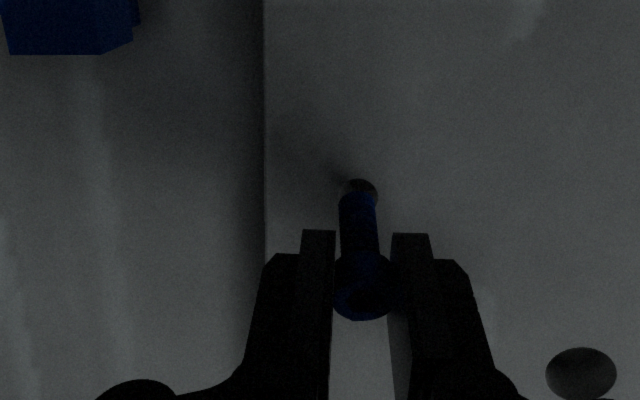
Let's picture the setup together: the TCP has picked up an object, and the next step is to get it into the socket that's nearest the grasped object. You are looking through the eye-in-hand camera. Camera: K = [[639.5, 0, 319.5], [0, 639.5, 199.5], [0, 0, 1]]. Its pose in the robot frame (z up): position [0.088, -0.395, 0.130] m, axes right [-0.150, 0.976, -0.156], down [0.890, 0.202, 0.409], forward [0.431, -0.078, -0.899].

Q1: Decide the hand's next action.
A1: Swing the object's back end 13 degrees to the left and 16 degrees nearer to the camera, pivoting on its leading end. Then guide it straight in.
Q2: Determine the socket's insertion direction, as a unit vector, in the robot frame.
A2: [0.00, 0.00, -1.00]
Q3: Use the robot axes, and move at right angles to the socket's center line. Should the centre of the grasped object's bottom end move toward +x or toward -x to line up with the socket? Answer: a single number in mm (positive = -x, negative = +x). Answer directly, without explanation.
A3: -0.4
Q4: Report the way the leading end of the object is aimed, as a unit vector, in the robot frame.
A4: [-0.29, -0.21, -0.94]
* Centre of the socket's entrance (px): (358,196)
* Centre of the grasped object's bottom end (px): (356,203)
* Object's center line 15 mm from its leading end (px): (360,252)
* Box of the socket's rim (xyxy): [339, 179, 377, 214]
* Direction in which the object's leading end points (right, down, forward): [-0.01, -0.68, 0.73]
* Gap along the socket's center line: 4.7 mm
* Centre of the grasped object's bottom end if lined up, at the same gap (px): (356,205)
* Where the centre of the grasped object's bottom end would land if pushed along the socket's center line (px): (358,195)
